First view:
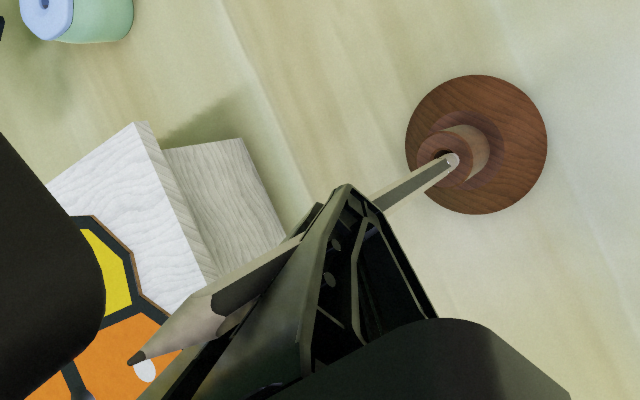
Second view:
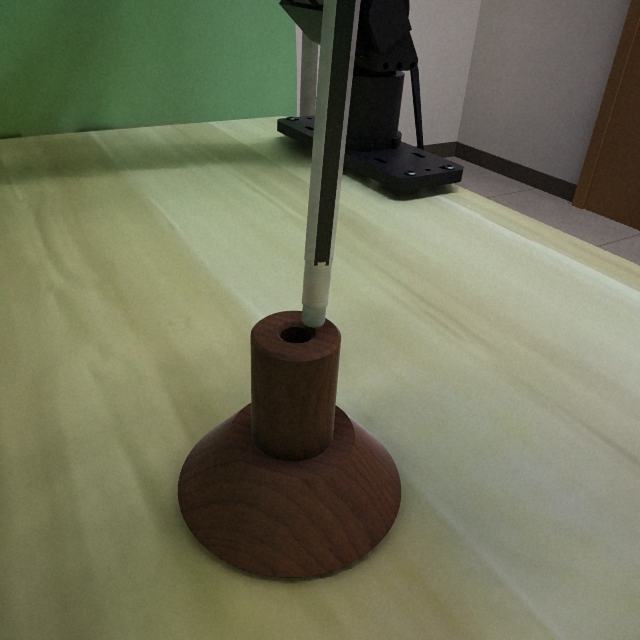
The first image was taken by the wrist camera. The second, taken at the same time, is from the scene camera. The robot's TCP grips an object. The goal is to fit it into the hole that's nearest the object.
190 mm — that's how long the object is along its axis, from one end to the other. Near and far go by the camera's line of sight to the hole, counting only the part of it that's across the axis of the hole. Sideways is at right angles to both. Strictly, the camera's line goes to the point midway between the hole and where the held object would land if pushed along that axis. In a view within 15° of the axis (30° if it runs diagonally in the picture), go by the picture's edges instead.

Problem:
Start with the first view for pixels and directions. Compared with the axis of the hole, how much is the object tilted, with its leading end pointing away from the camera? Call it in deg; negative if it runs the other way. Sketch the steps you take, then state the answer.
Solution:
If it were straight, the object would be seen about 16° from end-on
It's seen about 15° from end-on
Its tail end leans 16 - 15 = 1° towards the camera, so its leading end points away from the camera
=> 1
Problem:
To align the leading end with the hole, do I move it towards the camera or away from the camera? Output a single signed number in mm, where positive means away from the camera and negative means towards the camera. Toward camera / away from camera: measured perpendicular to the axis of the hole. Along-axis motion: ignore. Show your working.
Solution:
The first view: leading end at (452, 160), hole at (442, 160)
The second view: leading end at (313, 322), hole at (296, 332)
Let g be the gap along the axis, d the offset away from the first view's camera, and s the offset downward in the first view
s ≈ 1.7 mm
In the first view it looks -3.6 mm out along the axis: 0.29 g + 0.96 d - 0.01 s = -3.6
In the second view it looks 2.8 mm out along the axis: 0.84 g - 0.29 d - 0.46 s = 2.8
Solving: g = 2.7 mm, d = -4.5 mm
=> 4.5
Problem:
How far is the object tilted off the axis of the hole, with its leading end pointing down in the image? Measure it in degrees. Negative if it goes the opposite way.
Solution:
-1
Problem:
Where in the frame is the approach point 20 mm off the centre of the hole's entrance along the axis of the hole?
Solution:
(430, 166)
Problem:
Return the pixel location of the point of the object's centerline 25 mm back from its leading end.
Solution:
(438, 168)
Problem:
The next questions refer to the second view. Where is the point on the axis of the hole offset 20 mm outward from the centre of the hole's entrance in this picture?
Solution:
(298, 269)
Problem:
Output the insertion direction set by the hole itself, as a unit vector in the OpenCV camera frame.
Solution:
[-0.05, 0.85, 0.52]
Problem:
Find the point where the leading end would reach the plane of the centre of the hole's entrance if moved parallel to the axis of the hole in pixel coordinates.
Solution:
(312, 330)
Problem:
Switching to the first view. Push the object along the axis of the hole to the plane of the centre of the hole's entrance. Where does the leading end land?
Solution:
(453, 159)
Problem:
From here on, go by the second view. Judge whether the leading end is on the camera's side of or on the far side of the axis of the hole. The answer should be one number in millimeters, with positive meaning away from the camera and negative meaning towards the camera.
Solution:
1.1
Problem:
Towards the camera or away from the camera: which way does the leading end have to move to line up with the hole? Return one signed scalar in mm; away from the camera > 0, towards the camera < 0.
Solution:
-1.1
